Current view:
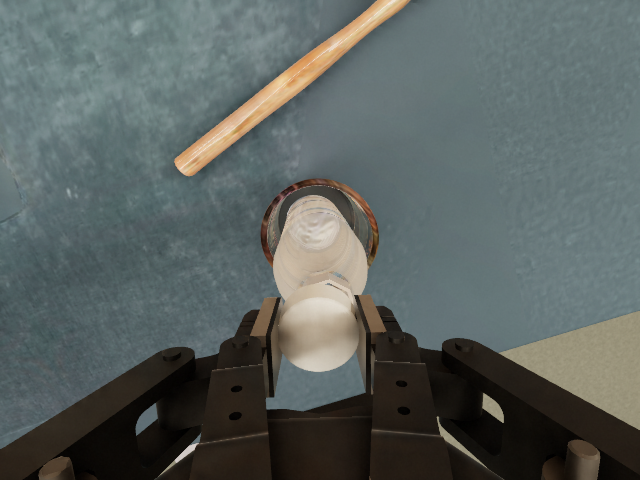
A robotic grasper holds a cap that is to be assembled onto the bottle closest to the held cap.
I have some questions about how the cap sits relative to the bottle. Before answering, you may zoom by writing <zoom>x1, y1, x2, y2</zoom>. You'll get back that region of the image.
<zoom>260, 260, 400, 400</zoom>
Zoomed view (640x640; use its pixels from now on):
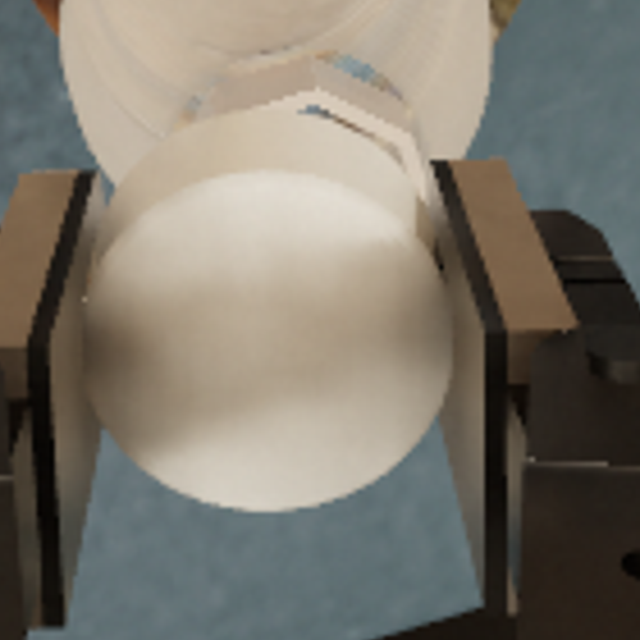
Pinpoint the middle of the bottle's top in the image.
[303, 222]
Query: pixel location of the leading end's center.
[266, 271]
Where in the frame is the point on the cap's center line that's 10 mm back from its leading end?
[267, 327]
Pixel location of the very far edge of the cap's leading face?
[284, 424]
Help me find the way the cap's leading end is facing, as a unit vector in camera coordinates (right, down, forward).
[-0.01, -0.26, 0.97]
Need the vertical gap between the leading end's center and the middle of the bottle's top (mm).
4 mm
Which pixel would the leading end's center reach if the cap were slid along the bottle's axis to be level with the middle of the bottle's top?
[264, 251]
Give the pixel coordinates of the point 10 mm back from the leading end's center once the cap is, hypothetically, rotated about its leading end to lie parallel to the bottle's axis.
[270, 320]
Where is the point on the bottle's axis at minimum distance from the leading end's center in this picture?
[306, 241]
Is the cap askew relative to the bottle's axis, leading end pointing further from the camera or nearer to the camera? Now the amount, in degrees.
Nearer, 3°
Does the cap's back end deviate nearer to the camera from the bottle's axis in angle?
No
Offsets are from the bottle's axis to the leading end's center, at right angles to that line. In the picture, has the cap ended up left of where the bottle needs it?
Yes
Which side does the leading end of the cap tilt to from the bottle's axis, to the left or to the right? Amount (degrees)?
Right, 2°
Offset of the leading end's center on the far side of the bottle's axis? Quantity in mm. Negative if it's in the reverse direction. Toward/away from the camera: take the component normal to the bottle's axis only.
2
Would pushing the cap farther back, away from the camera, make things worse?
Yes
